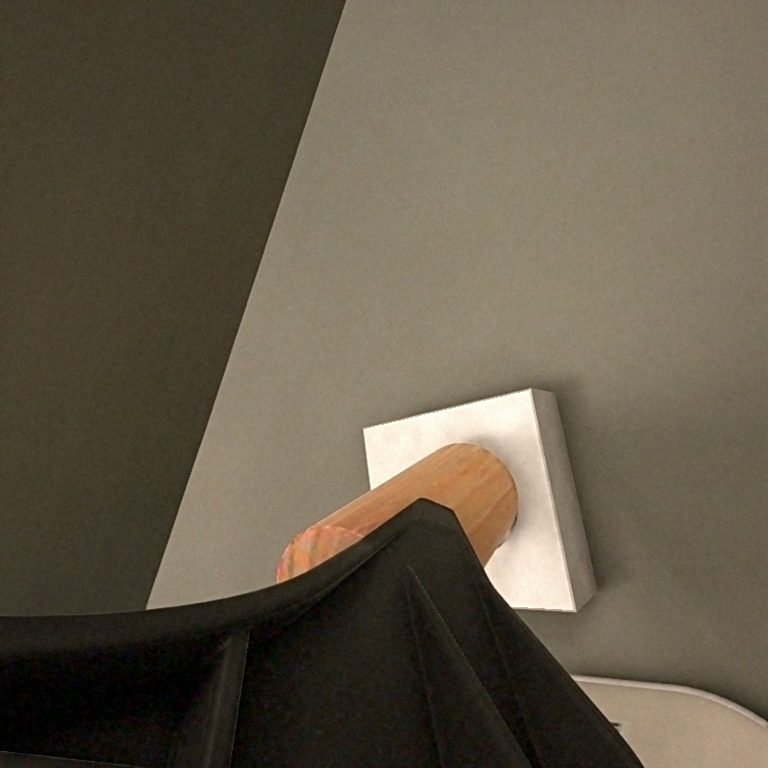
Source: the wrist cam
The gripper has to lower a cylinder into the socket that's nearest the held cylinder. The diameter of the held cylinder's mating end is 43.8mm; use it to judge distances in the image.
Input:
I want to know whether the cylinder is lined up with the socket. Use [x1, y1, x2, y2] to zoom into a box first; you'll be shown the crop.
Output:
[370, 380, 590, 600]
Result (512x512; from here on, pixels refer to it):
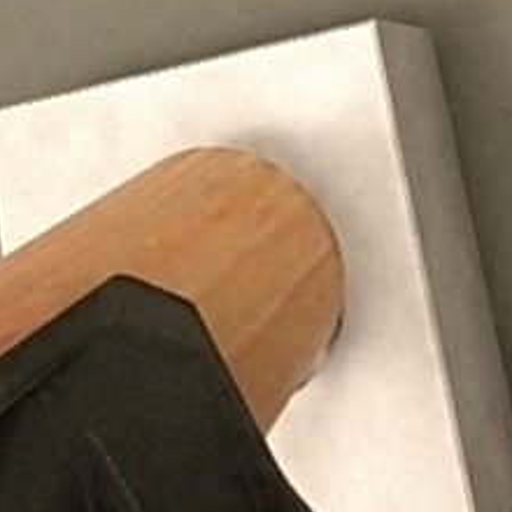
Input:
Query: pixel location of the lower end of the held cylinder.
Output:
x=223, y=263
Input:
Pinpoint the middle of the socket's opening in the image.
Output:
x=222, y=276
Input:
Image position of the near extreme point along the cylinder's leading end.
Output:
x=337, y=235
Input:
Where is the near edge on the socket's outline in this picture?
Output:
x=339, y=251
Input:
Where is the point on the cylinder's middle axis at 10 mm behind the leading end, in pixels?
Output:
x=204, y=282
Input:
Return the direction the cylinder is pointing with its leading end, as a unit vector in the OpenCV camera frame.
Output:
[0.48, -0.11, 0.87]
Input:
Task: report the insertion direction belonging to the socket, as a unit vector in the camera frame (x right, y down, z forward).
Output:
[0.63, 0.08, 0.78]
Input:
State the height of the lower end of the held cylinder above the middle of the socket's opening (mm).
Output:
9.4
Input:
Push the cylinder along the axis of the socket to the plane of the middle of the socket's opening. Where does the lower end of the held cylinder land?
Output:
x=247, y=258
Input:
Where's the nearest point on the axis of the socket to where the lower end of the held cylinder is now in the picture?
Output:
x=198, y=282
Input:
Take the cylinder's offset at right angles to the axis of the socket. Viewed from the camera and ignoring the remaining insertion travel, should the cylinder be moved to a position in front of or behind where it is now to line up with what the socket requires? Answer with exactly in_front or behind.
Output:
behind
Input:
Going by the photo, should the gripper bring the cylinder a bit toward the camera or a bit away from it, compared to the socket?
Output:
A bit away from the camera, 6.1 mm.
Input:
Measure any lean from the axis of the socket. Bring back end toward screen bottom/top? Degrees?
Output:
Toward screen top, 14°
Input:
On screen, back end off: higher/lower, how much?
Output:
Lower, 14°
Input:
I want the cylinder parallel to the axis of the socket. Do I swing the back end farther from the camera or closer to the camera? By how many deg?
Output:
6 degrees farther
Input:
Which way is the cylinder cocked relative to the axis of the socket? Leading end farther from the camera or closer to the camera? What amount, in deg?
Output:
6 degrees farther
